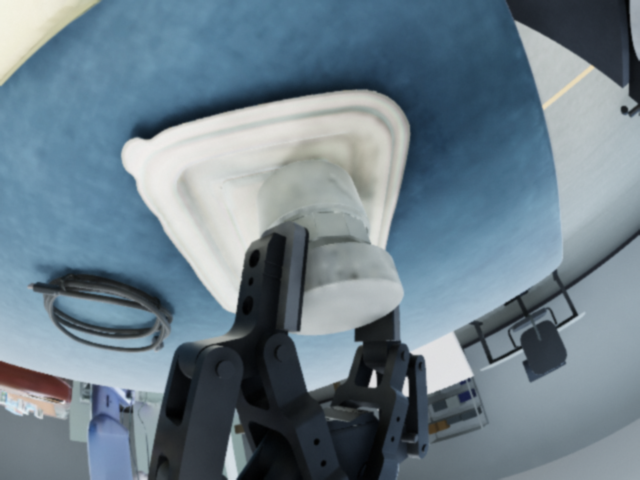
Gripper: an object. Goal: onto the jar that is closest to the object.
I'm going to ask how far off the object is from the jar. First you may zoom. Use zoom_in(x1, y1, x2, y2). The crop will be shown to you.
zoom_in(200, 110, 440, 350)
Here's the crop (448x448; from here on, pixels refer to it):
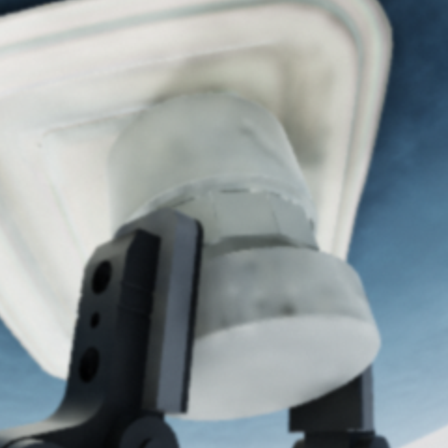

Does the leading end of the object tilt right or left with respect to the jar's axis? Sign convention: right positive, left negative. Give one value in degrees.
2

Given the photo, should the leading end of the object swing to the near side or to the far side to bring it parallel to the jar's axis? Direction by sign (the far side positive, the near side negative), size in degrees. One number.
1
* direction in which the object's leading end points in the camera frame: [-0.18, -0.80, 0.57]
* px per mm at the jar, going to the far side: 2.1
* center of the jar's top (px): [230, 297]
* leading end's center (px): [246, 315]
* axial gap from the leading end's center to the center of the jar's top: 5.2 mm
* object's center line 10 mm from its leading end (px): [255, 354]
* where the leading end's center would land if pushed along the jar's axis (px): [241, 296]
